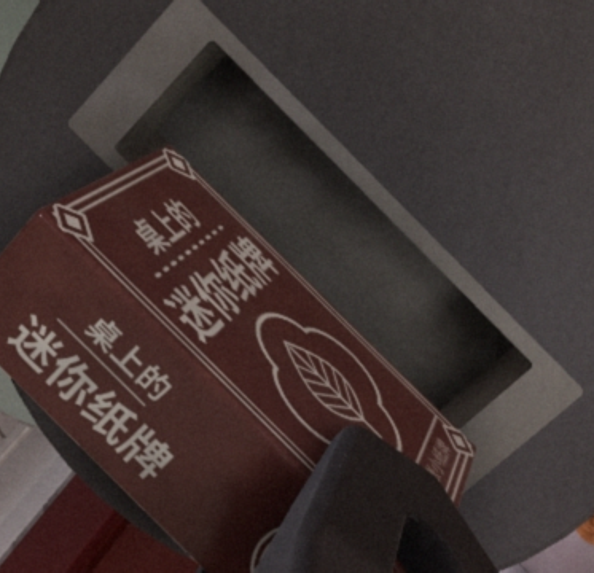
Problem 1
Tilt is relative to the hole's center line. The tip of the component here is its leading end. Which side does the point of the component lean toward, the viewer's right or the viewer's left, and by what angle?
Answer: The viewer's right, 3°
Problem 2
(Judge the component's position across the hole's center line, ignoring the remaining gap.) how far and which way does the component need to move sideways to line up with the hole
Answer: 5 mm right
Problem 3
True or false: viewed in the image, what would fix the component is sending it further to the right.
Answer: True
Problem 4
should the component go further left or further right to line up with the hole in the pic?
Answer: further right
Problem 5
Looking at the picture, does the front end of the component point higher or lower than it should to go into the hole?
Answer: higher
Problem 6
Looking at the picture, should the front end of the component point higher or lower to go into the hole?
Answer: lower
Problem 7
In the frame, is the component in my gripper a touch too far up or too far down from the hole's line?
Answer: down
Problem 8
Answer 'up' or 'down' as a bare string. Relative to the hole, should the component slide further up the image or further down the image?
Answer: up
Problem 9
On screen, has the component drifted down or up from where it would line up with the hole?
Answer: Down
